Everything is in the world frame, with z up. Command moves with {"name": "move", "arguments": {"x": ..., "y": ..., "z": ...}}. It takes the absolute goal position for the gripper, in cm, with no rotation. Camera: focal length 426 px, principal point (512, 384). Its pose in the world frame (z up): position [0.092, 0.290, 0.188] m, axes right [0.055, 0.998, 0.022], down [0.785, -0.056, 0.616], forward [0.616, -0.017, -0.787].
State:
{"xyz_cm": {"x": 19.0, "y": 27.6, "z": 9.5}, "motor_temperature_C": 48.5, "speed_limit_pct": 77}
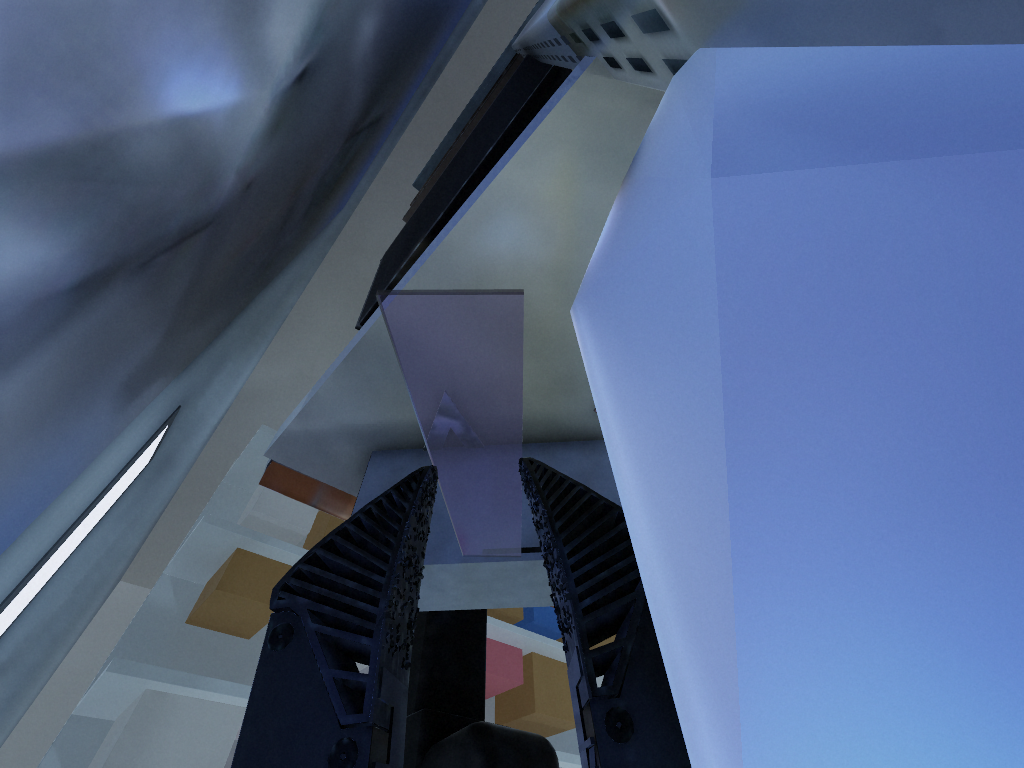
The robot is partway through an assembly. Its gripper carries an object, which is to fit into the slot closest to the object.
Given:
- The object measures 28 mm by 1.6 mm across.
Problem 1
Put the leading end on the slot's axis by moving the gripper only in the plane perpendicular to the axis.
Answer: {"name": "move", "arguments": {"x": 19.0, "y": 28.8, "z": 9.1}}
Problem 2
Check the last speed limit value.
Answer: 77%
